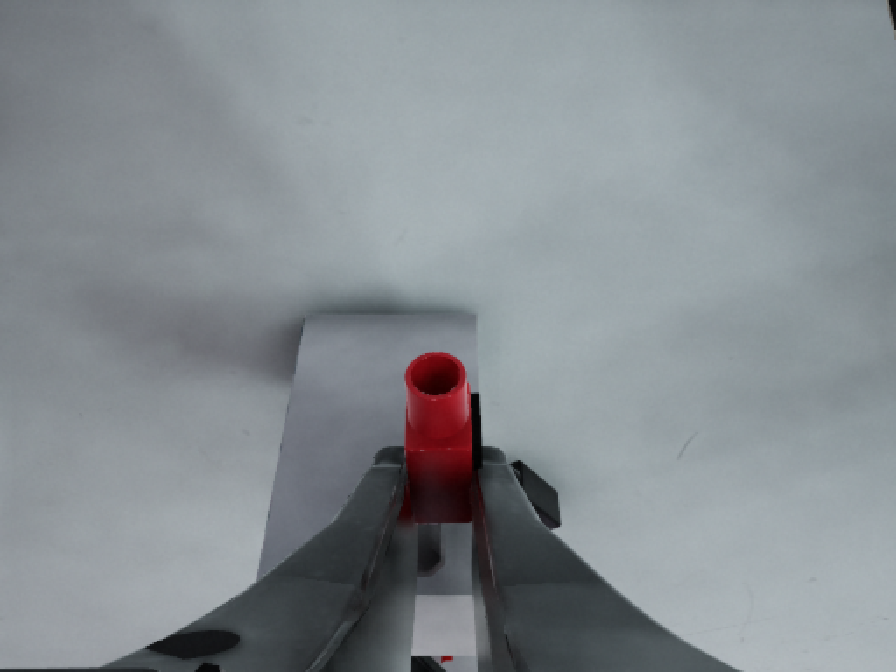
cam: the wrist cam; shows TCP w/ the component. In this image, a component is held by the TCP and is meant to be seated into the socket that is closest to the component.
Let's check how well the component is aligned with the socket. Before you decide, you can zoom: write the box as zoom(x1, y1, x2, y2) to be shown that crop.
zoom(240, 302, 610, 672)
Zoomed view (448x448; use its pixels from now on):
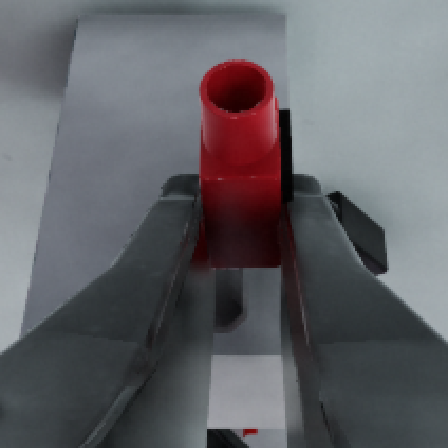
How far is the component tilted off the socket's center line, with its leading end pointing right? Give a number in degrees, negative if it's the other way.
1
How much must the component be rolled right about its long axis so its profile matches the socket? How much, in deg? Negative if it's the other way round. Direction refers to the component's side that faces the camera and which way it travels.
-1
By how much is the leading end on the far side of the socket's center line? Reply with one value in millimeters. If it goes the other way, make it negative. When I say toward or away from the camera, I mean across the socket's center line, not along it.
-2
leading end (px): [250, 226]
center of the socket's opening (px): [201, 283]
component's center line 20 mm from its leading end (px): [246, 149]
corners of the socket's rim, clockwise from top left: [163, 243], [243, 243], [242, 326], [156, 326]
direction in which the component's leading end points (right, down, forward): [0.03, 0.66, 0.75]
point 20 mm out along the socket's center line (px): [194, 219]
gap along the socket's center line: 20 mm
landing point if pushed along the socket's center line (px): [252, 290]
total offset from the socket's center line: 9 mm
